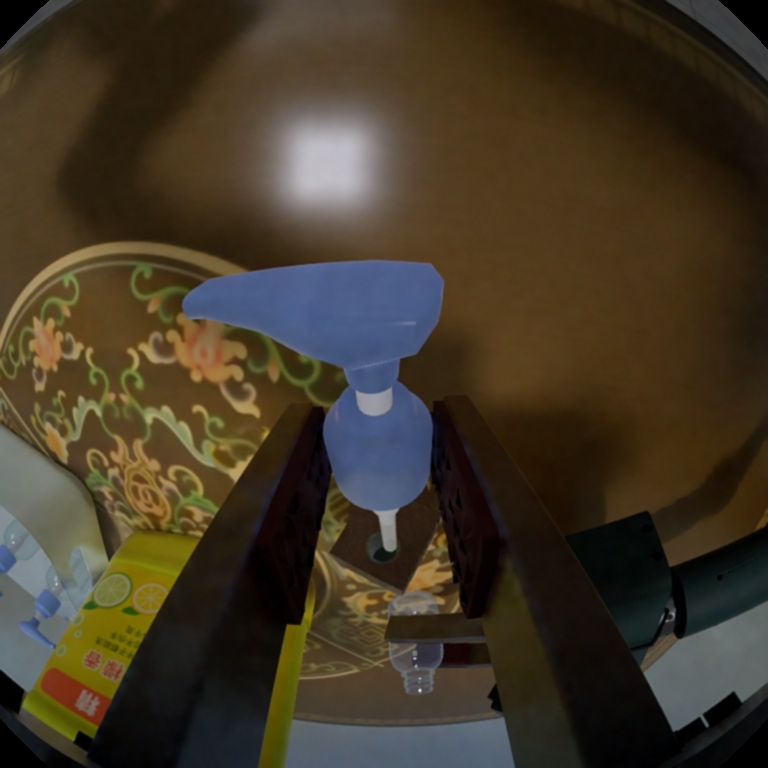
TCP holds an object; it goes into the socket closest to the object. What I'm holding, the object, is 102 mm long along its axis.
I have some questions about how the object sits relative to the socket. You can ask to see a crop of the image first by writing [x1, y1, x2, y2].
[340, 490, 440, 590]
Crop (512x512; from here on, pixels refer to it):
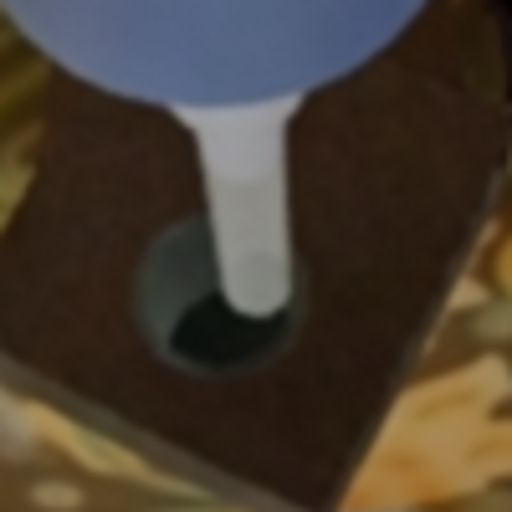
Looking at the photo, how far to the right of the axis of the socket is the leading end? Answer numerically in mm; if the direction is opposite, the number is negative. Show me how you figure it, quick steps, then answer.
Leading end at x=257, y=283, socket at x=220, y=294
Gap along the axis ≈ 0.7 mm
Pushed straight in, it lands at x=257, y=285
Its miss has a component of 37.5 px to the right
Scale that way ≈ 14.42 px/mm
Offset = 37.5 / 14.42 = 2.6 mm
Final answer: 2.6
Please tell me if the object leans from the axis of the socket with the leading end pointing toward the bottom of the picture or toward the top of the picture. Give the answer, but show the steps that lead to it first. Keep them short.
Leading end at x=257, y=283
30 mm back along its center line: x=240, y=127
If it were straight, that would be at x=241, y=169
The difference has a component of 42.9 px toward the top of the picture
At about 17.27 px/mm, that's 42.9 / 17.27 = 2.5 mm
Its tail end leans asin(2.5 / 30) = 5° that way, so its leading end points toward the bottom of the picture
Final answer: Down
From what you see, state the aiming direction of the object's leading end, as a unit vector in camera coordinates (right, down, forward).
[0.05, 0.68, 0.73]
